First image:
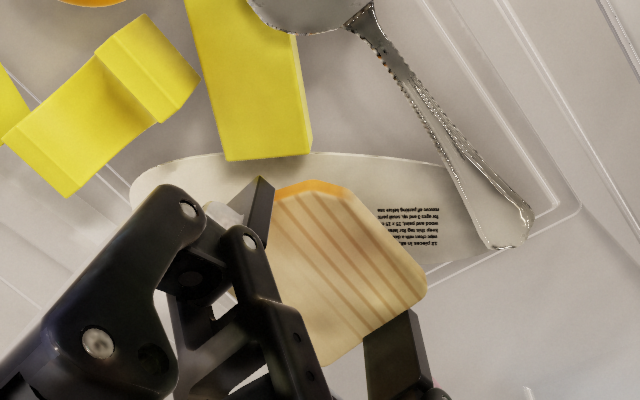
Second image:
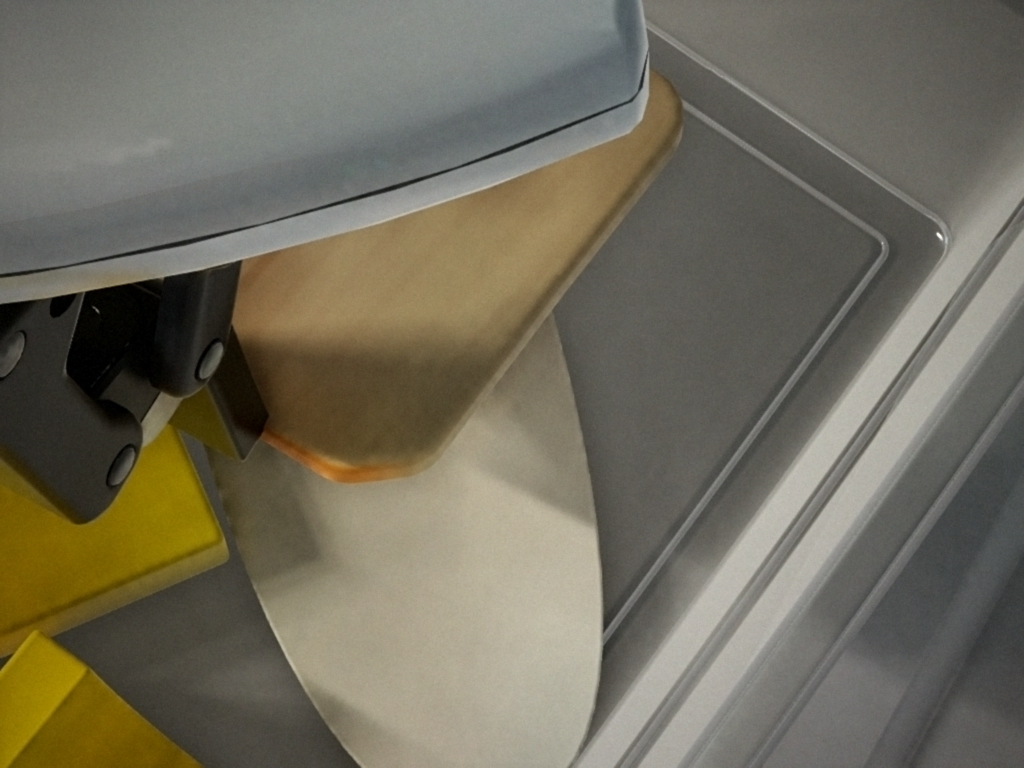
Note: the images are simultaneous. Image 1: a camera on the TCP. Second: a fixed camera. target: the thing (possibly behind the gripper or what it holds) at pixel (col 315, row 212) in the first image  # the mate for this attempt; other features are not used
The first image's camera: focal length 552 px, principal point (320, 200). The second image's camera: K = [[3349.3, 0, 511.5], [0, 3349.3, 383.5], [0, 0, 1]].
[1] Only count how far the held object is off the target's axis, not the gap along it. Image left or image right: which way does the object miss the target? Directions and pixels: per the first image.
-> Image right

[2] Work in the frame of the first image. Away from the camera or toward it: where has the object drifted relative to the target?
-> Away from it

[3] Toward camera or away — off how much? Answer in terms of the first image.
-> 3.2 mm away from the camera.

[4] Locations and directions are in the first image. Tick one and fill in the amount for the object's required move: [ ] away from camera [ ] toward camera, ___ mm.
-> Toward camera, 3.2 mm
